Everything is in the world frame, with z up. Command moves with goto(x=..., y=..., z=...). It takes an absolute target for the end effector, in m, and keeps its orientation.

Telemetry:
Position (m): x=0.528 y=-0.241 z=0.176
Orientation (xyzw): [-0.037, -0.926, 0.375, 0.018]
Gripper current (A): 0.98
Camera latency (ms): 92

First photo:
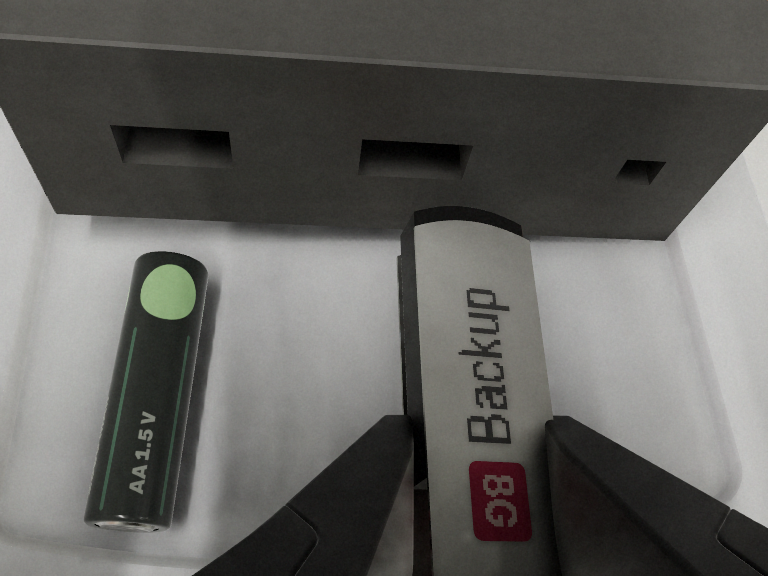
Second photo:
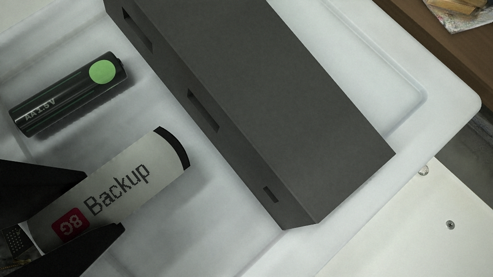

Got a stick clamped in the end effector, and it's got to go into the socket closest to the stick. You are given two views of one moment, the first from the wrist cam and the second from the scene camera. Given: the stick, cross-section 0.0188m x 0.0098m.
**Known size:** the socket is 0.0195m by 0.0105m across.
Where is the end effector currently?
x=0.528 y=-0.241 z=0.176
